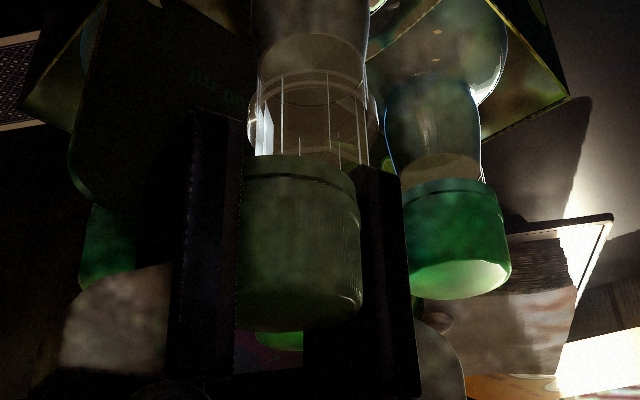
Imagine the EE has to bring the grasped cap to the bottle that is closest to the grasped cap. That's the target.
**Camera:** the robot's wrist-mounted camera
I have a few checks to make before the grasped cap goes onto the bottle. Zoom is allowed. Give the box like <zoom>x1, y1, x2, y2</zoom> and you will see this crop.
<zoom>100, 40, 450, 390</zoom>
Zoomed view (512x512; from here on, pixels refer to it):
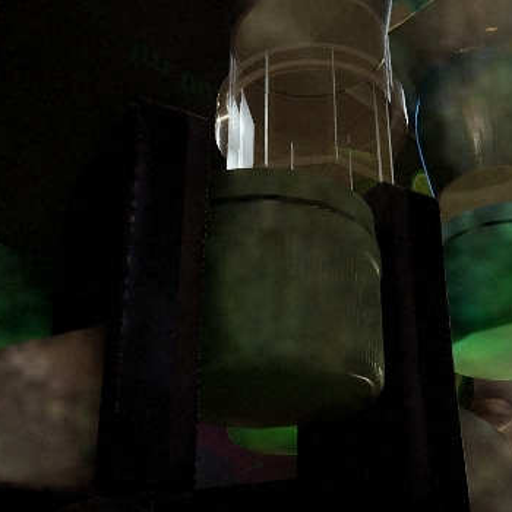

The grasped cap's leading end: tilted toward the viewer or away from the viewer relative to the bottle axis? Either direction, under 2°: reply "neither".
toward

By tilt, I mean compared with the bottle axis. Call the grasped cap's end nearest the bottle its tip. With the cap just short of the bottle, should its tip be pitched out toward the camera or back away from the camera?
Back away from the camera

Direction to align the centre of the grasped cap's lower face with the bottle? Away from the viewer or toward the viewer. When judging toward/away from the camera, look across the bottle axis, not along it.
away
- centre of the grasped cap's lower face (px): (262, 224)
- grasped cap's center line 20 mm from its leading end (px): (261, 398)
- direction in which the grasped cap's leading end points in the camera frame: [-0.03, -0.89, 0.46]
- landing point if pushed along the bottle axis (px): (262, 188)
